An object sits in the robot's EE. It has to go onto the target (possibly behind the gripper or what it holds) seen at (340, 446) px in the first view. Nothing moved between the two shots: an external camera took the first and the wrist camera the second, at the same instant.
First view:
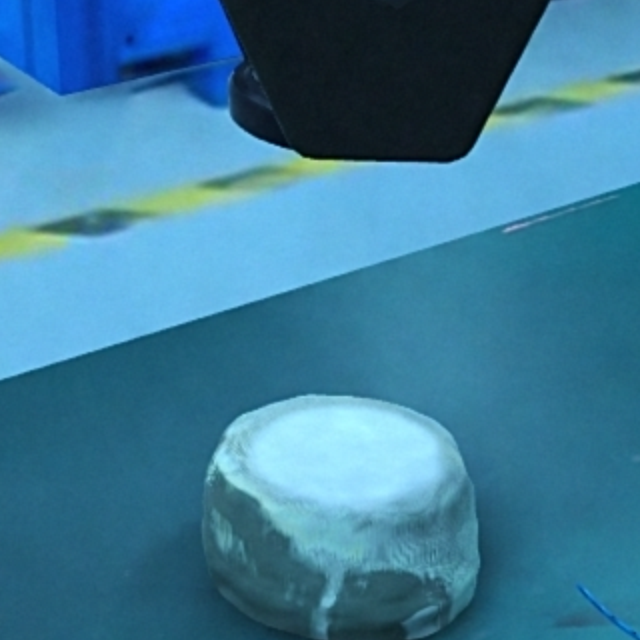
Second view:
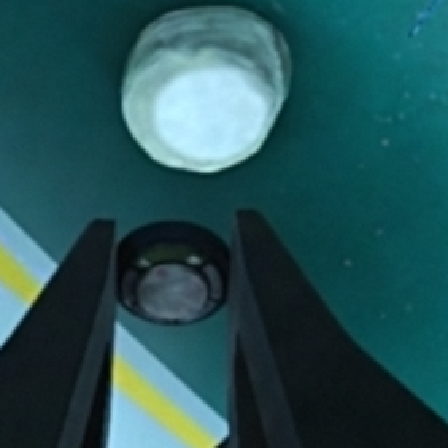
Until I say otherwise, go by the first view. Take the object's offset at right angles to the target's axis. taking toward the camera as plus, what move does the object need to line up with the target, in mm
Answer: +5 mm
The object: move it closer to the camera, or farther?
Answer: Closer
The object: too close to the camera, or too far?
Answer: Too far
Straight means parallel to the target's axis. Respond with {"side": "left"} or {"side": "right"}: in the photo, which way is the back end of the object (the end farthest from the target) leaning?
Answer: {"side": "right"}
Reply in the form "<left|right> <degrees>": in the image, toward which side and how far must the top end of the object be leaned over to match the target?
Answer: left 3
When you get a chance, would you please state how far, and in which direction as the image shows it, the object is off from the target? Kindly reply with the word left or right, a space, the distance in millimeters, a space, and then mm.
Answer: left 2 mm
